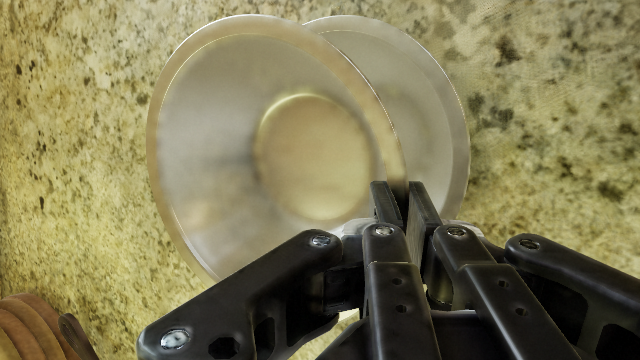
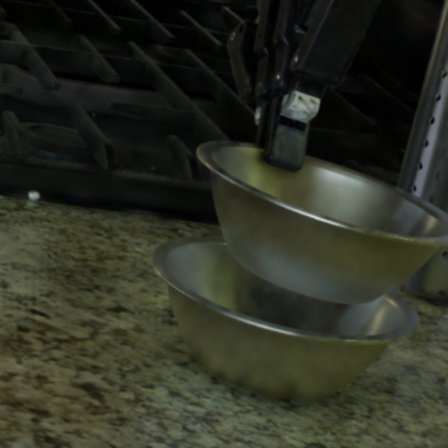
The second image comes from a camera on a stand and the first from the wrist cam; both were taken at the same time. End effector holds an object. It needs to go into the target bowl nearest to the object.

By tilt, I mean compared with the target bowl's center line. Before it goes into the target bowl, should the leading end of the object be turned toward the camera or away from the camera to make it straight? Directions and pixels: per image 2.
away
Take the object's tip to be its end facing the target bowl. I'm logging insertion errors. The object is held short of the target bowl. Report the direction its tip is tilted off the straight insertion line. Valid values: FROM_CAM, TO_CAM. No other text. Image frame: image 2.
TO_CAM
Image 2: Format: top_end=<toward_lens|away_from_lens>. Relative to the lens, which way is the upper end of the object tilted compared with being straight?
top_end=away_from_lens
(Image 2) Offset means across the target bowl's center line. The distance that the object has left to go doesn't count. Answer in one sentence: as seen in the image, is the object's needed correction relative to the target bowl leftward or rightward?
Its needed correction is leftward.
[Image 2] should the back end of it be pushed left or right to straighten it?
left
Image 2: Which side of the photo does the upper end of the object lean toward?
The right.
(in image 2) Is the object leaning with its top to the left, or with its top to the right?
Top to the right
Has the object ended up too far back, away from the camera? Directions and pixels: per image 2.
No
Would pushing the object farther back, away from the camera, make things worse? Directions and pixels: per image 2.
No
